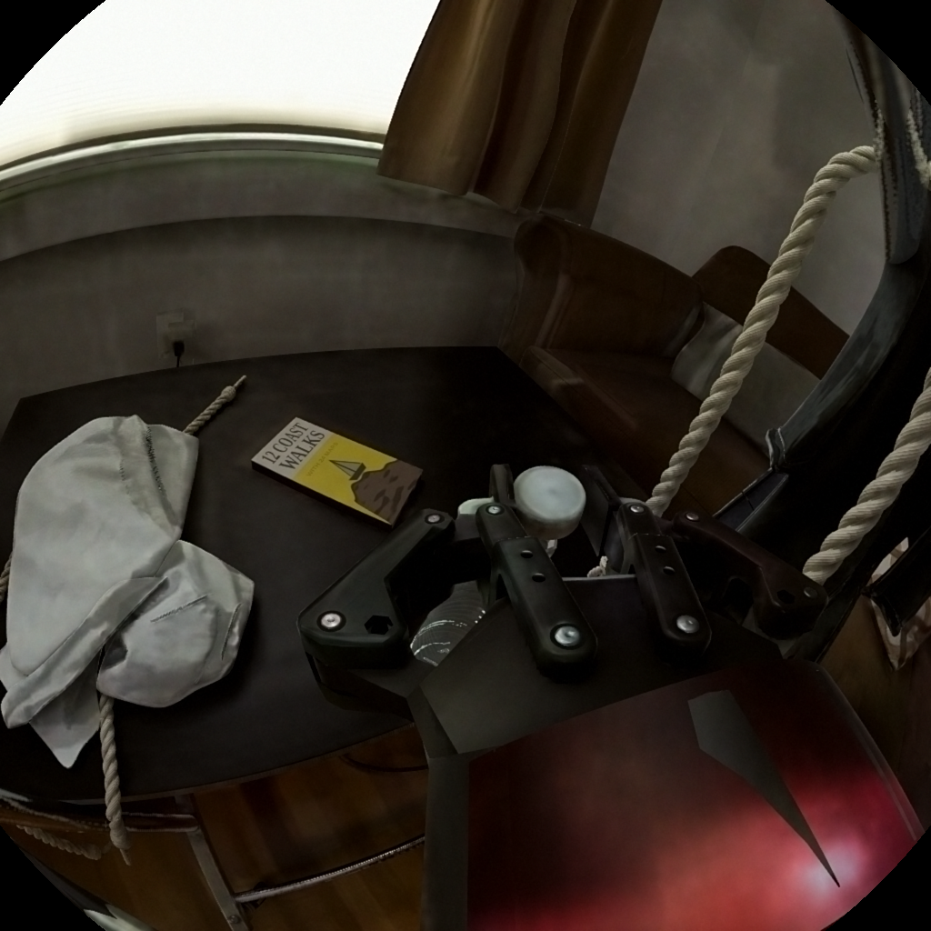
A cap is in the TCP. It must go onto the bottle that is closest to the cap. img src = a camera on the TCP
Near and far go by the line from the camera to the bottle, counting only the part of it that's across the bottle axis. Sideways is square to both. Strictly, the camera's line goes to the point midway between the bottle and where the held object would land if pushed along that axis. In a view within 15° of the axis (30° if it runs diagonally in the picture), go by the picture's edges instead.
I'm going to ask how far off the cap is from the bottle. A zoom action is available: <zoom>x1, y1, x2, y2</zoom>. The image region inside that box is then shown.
<zoom>440, 450, 600, 610</zoom>
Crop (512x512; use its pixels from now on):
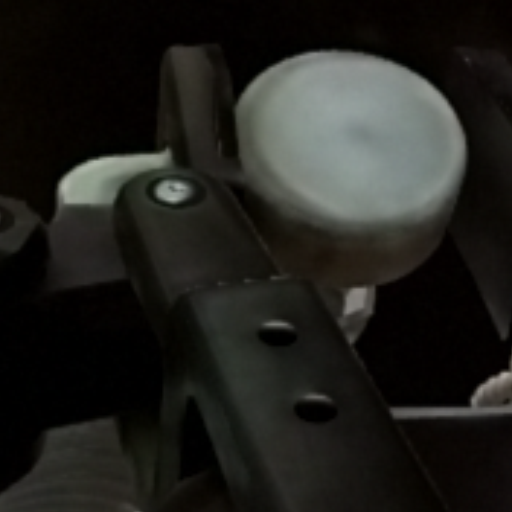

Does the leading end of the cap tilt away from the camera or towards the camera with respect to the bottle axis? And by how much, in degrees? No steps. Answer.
12° away

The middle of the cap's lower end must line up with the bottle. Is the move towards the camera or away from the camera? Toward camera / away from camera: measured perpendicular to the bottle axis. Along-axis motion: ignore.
away

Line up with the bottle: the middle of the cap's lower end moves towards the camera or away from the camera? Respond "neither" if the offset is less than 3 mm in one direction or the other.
away

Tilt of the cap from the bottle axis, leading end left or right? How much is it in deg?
11° right

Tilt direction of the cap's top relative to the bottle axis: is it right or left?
left

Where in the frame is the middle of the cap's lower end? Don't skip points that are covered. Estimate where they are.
(336, 193)

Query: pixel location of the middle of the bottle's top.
(302, 262)

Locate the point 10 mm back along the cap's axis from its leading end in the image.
(348, 143)

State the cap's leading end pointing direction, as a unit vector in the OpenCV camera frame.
[0.01, 0.69, 0.73]

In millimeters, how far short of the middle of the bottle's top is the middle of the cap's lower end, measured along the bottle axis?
18.8 mm

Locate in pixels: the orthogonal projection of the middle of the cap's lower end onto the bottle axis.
(356, 174)

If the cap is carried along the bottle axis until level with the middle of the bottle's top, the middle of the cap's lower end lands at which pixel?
(282, 282)
